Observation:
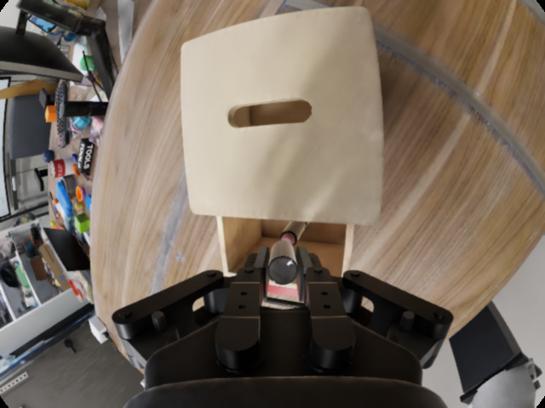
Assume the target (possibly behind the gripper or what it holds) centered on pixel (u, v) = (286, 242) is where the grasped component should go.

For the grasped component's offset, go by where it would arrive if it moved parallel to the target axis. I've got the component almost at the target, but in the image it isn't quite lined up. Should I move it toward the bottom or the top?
top

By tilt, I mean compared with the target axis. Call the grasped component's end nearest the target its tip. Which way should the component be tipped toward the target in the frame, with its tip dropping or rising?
rising

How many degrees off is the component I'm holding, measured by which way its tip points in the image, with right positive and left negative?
-16°
